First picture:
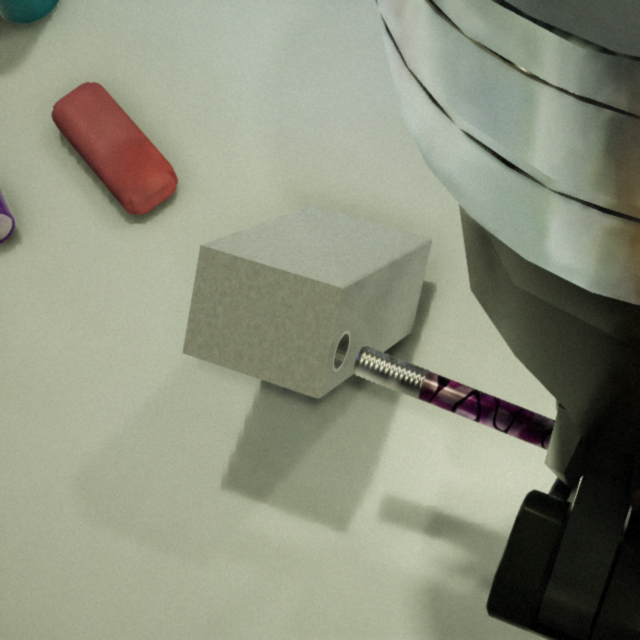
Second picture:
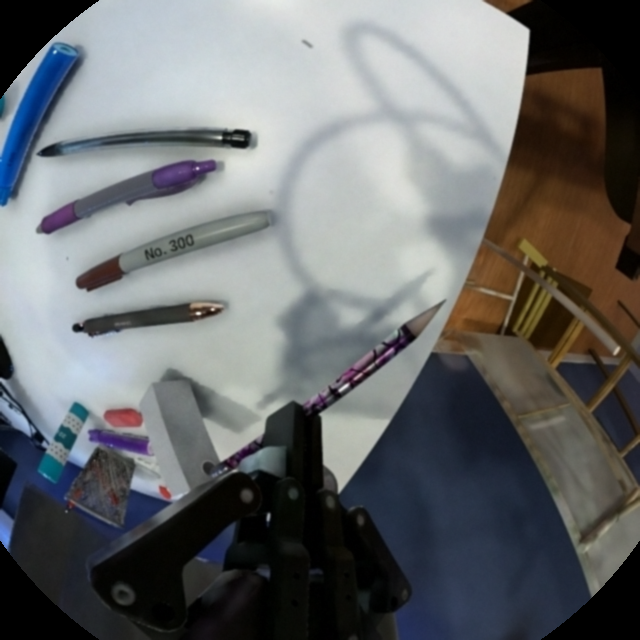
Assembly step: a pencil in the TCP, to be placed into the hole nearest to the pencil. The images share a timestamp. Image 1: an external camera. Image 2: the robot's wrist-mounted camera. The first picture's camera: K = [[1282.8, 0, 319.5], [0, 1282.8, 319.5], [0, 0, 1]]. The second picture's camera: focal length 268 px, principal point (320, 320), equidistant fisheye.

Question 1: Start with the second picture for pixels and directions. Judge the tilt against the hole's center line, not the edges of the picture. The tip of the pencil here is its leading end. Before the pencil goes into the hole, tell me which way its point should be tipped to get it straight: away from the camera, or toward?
Away
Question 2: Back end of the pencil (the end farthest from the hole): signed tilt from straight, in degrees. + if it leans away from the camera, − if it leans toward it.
6.1°
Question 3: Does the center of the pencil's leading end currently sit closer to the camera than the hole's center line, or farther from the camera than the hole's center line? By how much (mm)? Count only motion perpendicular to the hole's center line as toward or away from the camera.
1 mm closer
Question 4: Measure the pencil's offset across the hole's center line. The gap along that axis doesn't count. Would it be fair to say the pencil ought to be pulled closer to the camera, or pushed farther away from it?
pushed
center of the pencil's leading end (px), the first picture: (358, 359)
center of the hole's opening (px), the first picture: (341, 351)
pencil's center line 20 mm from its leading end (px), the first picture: (429, 387)
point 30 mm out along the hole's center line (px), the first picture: (446, 384)
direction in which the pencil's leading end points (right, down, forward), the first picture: [-0.91, -0.36, 0.20]
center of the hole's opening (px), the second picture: (209, 468)
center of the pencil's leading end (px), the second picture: (215, 473)
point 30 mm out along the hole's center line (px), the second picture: (229, 458)
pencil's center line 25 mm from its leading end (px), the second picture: (234, 461)
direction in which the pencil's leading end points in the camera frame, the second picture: [-0.70, 0.65, 0.29]
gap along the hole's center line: 7 mm
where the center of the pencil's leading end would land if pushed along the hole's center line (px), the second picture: (210, 475)
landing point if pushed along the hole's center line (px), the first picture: (335, 352)
